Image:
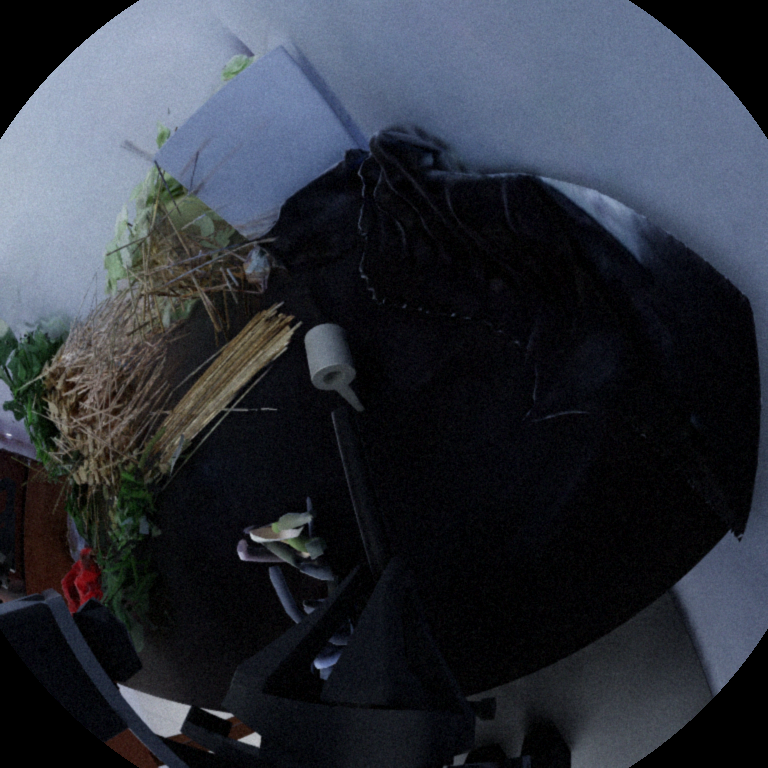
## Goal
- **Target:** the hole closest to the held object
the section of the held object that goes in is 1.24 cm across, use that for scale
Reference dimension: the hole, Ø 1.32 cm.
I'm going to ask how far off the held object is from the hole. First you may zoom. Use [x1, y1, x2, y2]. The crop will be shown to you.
[260, 310, 430, 480]
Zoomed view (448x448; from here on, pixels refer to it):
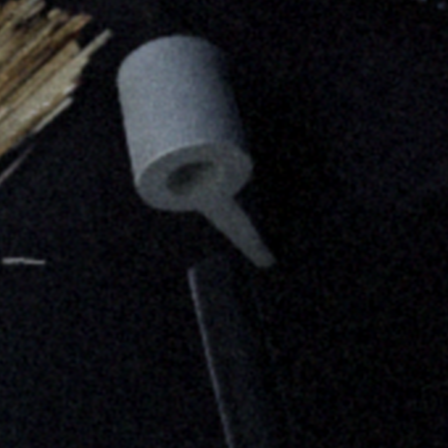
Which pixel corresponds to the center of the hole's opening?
x=195, y=179
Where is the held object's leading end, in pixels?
x=218, y=267
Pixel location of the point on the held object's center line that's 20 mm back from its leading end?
x=239, y=356
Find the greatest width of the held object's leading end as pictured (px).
60
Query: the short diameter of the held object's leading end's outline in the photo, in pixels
27
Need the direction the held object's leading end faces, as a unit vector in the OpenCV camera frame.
[-0.27, -0.82, 0.50]
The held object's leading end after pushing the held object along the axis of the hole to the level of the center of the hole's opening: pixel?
x=197, y=183
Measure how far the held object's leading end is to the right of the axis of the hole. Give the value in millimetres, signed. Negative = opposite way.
0.3
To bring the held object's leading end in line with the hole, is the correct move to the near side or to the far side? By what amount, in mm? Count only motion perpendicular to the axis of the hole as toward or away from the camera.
2.0 mm to the near side
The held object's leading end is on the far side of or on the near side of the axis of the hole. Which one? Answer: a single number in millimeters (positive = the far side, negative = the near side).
2.0
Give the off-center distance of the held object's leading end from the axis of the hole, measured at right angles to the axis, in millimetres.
2.0
